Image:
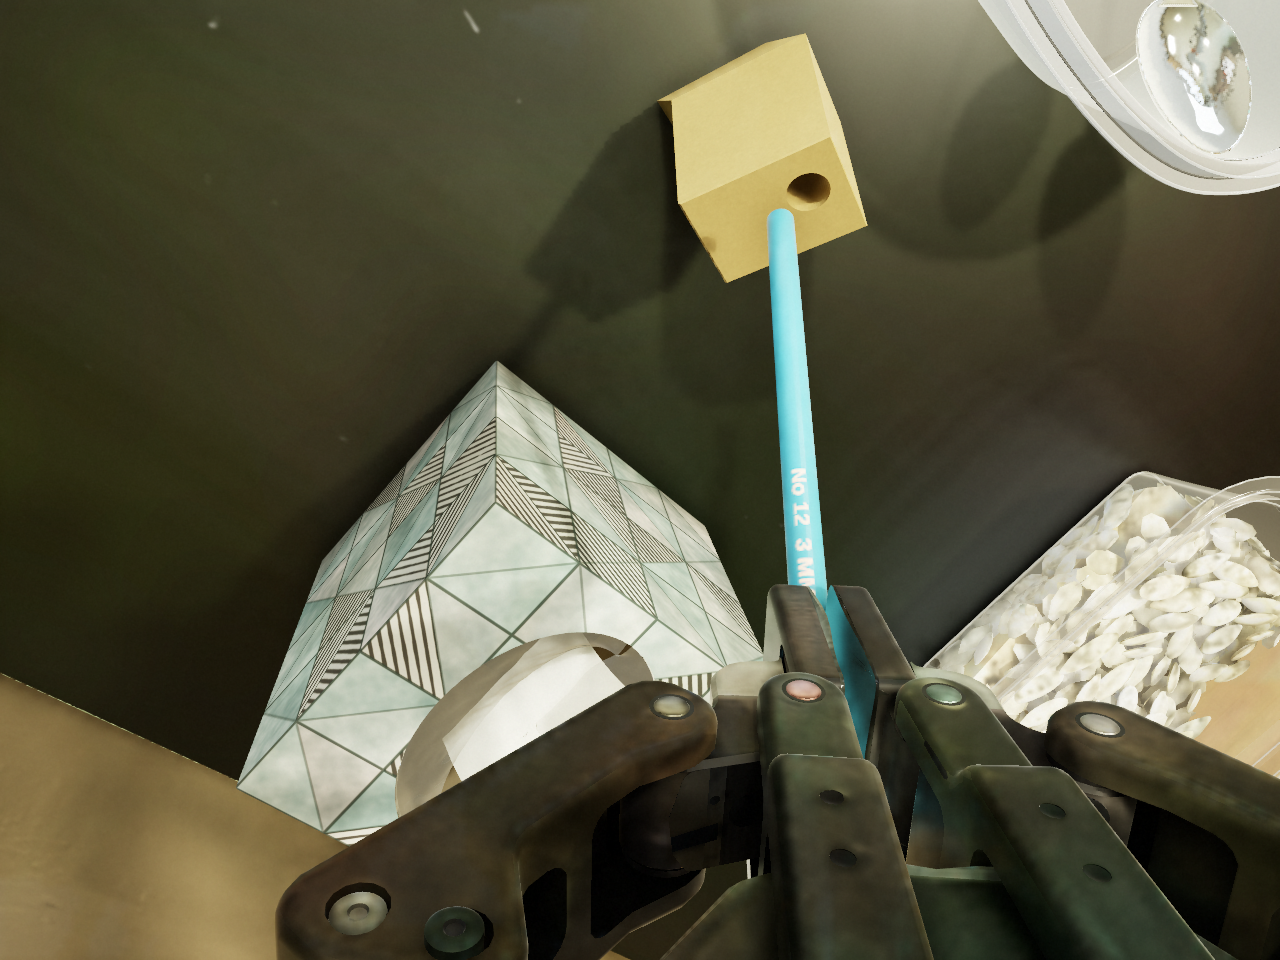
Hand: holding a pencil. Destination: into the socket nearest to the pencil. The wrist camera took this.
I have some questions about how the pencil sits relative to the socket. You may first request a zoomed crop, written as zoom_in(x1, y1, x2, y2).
zoom_in(690, 120, 860, 290)
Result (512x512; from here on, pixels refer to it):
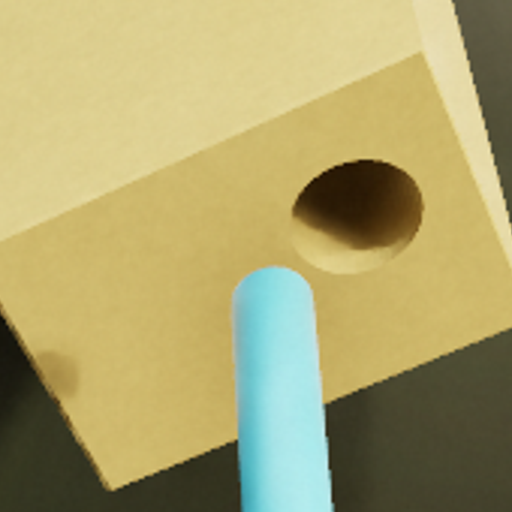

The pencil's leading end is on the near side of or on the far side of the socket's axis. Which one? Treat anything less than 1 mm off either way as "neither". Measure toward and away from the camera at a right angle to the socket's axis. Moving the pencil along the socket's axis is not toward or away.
near side

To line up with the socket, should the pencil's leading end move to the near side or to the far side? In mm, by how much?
5.0 mm to the far side
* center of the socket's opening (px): (356, 217)
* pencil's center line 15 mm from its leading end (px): (279, 404)
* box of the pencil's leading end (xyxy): [229, 261, 312, 329]
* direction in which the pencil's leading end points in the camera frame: [0.05, -0.80, 0.60]
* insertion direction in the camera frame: [-0.01, -0.80, 0.60]
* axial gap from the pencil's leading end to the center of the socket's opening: 14.6 mm
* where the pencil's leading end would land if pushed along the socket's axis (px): (254, 196)
